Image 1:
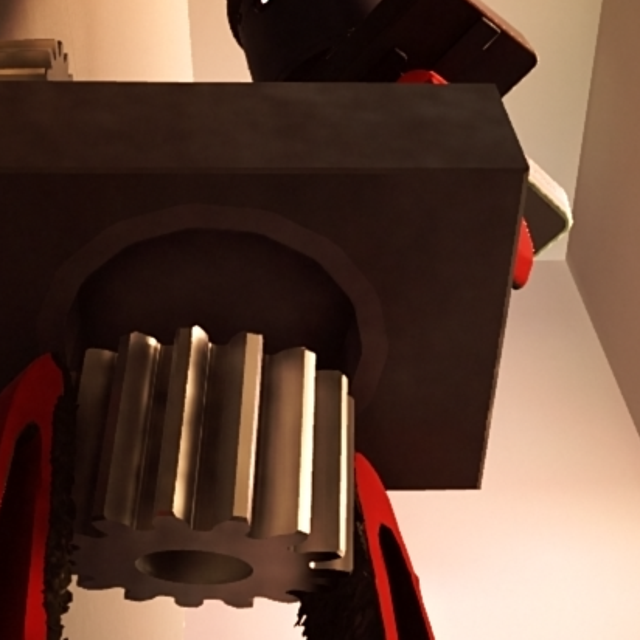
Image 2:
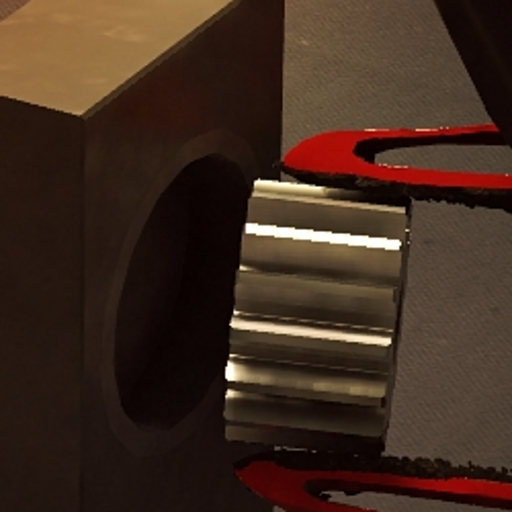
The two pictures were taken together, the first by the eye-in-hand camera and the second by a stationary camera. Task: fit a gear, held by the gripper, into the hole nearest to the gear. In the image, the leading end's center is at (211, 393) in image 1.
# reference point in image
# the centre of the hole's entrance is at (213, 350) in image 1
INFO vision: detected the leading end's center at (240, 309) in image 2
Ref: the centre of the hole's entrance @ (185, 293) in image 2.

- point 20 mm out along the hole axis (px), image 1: (206, 443)
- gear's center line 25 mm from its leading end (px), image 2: (395, 327)
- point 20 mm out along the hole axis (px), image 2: (294, 323)
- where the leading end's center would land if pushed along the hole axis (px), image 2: (183, 294)
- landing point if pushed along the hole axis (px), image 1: (214, 347)
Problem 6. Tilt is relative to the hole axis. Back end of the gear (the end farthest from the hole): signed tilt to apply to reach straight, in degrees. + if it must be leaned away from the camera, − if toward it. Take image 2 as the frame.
-21°
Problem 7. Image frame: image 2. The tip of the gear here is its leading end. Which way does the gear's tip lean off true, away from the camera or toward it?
Toward
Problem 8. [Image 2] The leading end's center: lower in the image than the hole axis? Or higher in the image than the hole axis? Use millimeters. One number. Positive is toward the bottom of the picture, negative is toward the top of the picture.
+0.2
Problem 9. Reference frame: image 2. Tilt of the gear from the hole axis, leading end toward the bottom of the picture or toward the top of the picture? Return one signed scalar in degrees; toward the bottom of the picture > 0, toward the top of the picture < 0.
+9
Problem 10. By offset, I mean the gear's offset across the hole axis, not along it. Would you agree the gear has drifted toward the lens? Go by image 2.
Yes
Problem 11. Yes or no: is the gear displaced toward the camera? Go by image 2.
Yes
